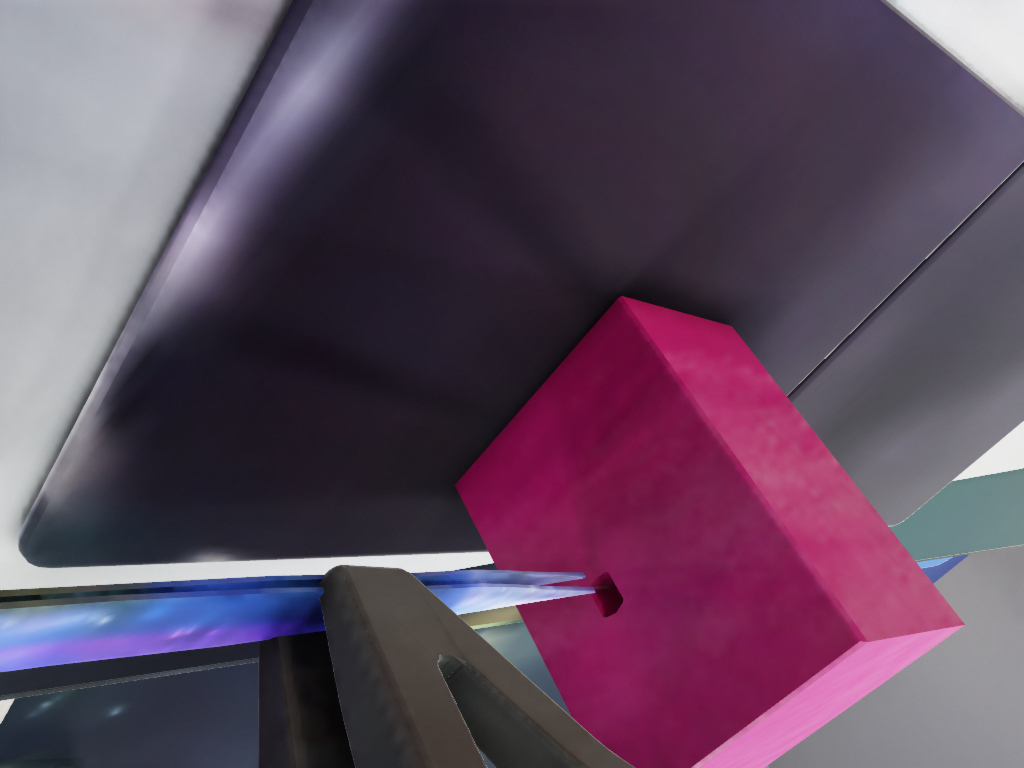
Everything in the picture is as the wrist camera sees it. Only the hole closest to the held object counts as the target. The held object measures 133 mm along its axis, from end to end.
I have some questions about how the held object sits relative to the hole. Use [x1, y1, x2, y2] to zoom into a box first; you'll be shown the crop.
[450, 460, 670, 680]
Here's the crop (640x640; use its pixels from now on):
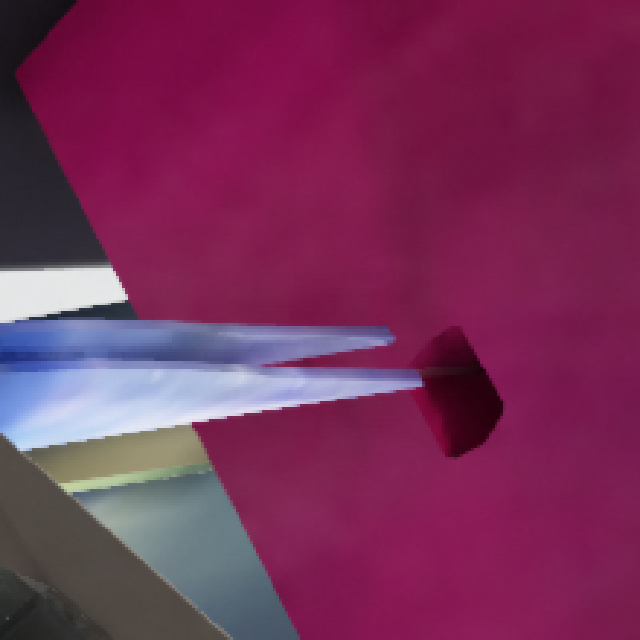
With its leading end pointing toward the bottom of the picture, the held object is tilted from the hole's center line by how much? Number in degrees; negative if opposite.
-1
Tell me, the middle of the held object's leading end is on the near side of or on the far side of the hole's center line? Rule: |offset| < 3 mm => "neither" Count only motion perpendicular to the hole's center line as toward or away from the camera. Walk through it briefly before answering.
Leading end at [402, 357], hole at [454, 394]
Gap along the axis ≈ 2.4 mm
Pushed straight in, it lands at [425, 355]
Its miss has a component of 25.8 px to the far side
Scale that way ≈ 11.88 px/mm
Offset = 25.8 / 11.88 = 2.2 mm
So: neither
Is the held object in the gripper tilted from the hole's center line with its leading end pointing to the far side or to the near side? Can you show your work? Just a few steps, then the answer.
If it were straight, the held object would be seen about 40° from end-on
It's seen about 23° from end-on
Its back end leans 40 - 23 = 17° to the near side, so its leading end points to the far side
So: far side
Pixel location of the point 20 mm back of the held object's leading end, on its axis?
[270, 368]
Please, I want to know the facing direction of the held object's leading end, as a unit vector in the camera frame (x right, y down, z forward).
[0.45, 0.14, 0.88]
